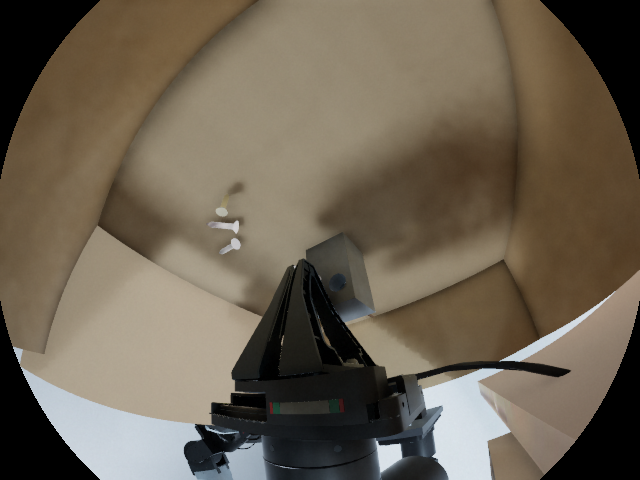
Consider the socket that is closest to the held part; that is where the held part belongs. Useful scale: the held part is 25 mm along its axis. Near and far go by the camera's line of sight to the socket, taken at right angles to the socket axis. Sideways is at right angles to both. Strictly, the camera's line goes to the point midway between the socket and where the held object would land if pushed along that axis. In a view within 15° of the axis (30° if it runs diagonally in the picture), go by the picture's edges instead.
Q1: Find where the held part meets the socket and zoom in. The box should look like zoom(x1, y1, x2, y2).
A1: zoom(270, 210, 370, 310)
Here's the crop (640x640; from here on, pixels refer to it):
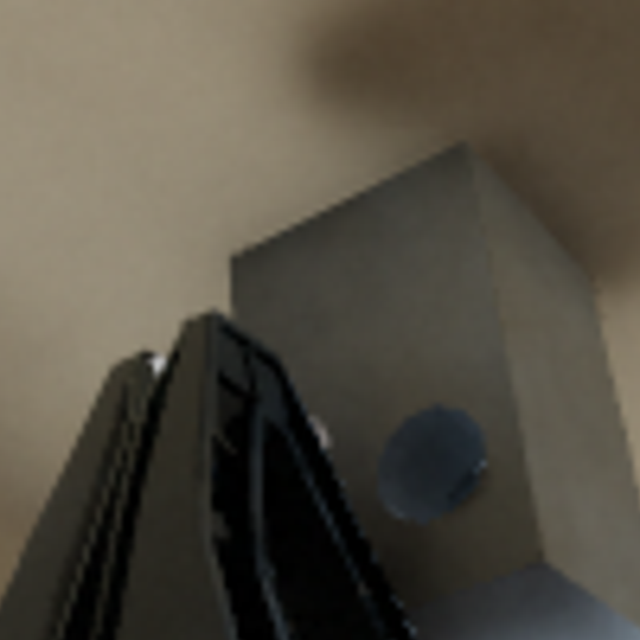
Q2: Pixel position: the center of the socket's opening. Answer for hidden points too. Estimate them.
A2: [429, 463]
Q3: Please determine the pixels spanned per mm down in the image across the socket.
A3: 9.2
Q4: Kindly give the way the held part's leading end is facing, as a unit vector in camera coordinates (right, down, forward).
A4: [0.53, 0.50, 0.69]
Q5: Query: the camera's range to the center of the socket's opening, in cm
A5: 15.7 cm
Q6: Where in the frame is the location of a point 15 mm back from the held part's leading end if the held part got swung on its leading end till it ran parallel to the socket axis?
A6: [212, 399]
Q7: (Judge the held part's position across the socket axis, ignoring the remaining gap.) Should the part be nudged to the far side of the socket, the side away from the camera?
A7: No
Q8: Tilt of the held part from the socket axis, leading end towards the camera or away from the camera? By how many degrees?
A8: 2 degrees away
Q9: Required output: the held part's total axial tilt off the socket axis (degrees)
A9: 2
